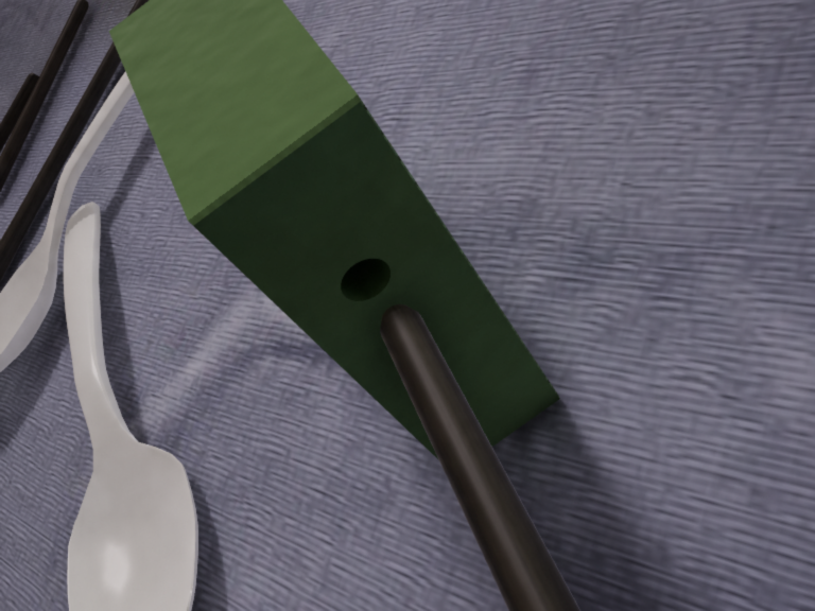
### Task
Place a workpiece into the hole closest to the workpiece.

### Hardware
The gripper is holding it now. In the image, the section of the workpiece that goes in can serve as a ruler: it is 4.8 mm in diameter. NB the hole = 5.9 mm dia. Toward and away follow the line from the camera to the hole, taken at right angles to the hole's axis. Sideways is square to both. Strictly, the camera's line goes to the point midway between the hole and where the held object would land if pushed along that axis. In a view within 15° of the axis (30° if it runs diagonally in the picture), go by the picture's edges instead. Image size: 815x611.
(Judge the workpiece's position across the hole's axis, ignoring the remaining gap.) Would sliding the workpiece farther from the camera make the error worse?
No

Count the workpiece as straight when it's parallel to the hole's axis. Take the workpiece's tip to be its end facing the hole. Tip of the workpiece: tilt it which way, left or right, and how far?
4° to the left

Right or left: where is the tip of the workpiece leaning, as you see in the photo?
right

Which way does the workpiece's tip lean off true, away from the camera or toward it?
Away

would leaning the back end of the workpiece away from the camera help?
yes

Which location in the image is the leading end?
[396, 315]

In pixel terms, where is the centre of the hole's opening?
[365, 280]

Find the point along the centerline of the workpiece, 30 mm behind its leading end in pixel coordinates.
[523, 569]

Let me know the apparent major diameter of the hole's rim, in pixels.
54 px

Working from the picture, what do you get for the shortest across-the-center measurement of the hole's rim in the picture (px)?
38 px

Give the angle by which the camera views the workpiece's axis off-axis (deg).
47 degrees

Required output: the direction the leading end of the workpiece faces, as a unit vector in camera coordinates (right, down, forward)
[-0.34, -0.64, 0.69]

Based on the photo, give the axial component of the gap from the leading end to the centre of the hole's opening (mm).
9.1 mm

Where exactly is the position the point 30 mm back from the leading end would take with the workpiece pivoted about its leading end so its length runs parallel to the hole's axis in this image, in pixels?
[549, 559]

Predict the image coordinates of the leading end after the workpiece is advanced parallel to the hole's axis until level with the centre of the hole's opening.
[363, 263]
